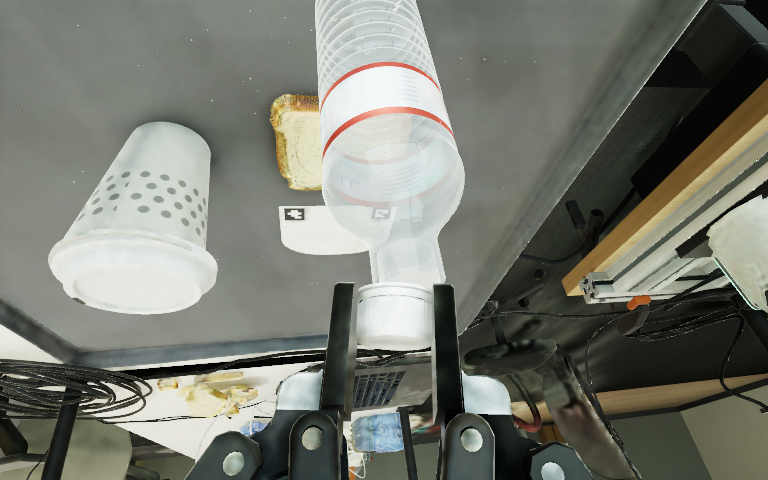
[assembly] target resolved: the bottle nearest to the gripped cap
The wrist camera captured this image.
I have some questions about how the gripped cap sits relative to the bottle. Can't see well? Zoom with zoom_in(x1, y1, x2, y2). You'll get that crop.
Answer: zoom_in(280, 230, 480, 430)
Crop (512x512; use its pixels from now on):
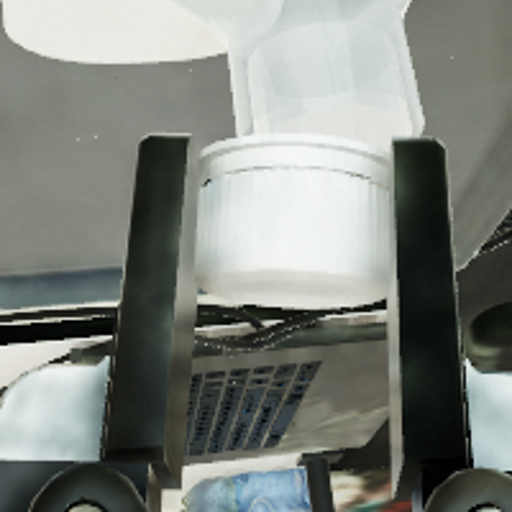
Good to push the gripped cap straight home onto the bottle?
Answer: Not yet. Tilt the gripped cap's back end 10° to the right and 6° toward the viewer, pivoting on its leading end. Move the gripped cap 6 mm to the right and 9 mm away from the viewer. Then guide it straight on.
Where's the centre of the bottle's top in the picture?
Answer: [335, 143]
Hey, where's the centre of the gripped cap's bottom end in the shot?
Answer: [297, 164]
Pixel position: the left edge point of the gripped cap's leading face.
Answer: [195, 163]
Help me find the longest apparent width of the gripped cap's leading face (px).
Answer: 208 px
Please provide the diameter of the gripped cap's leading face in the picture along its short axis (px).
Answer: 65 px
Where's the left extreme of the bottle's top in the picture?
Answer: [258, 155]
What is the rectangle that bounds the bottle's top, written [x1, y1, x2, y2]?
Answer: [258, 105, 412, 177]
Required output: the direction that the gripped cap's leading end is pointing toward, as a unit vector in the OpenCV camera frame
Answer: [0.05, -0.90, 0.43]
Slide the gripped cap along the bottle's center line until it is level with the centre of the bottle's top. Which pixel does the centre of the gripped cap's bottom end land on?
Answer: [290, 119]
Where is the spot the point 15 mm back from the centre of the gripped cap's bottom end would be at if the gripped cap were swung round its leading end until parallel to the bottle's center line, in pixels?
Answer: [315, 274]
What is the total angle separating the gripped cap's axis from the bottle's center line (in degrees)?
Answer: 12°
